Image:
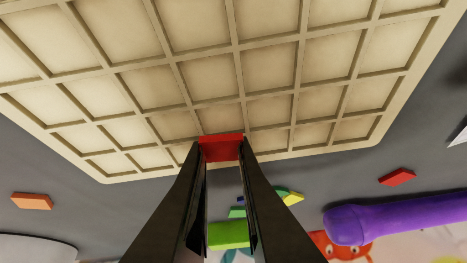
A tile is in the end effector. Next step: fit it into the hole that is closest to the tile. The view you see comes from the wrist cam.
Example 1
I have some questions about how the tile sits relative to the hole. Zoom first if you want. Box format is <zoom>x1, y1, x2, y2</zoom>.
<zoom>160, 90, 260, 190</zoom>
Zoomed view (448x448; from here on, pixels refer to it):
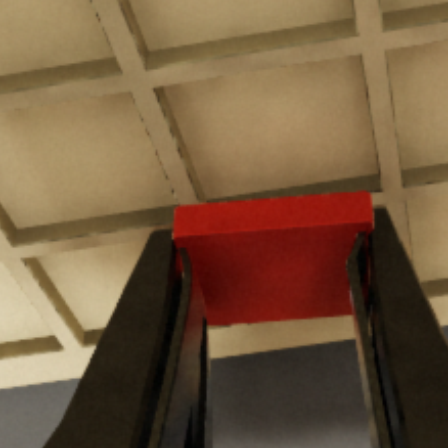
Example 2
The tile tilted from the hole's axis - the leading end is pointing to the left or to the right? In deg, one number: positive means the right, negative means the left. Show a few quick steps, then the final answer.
Leading end at (282, 247)
10 mm back along its center line: (283, 312)
If it were straight, that would be at (285, 308)
The difference has a component of 1.5 px to the left
At about 7.64 px/mm, that's 1.5 / 7.64 = 0.2 mm
Its tail end leans asin(0.2 / 10) = 1° that way, so its leading end points to the right
=> 1
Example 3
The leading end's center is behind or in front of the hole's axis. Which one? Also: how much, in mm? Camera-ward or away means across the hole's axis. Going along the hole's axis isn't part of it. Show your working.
Leading end at (282, 247), hole at (276, 143)
Gap along the axis ≈ 10.2 mm
Pushed straight in, it lands at (279, 191)
Its miss has a component of 48.8 px away from the viewer
Scale that way ≈ 4.79 px/mm
Offset = 48.8 / 4.79 = 10.2 mm
=> Behind, 10.2 mm
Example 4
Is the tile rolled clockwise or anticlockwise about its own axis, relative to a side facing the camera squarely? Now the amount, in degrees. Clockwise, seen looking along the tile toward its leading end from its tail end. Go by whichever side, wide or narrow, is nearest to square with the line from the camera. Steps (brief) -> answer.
Across its leading end, its midline runs from (191, 254) to (373, 240)
Square to the camera, that would run from (190, 250) to (373, 245)
So it's rolled about 5° anticlockwise
=> Anticlockwise, 5 degrees
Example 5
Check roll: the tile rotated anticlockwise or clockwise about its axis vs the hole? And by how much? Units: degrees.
Clockwise, 4 degrees
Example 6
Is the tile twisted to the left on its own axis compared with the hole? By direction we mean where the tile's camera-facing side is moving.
No
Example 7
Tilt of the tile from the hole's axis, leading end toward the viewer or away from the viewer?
Toward
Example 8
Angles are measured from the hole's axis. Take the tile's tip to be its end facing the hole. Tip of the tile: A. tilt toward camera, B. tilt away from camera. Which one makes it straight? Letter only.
B
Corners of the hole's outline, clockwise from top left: (154, 88), (360, 54), (382, 190), (205, 217)
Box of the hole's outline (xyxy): [154, 54, 382, 217]
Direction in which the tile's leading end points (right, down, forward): [-0.05, -0.82, 0.58]
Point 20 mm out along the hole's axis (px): (282, 260)
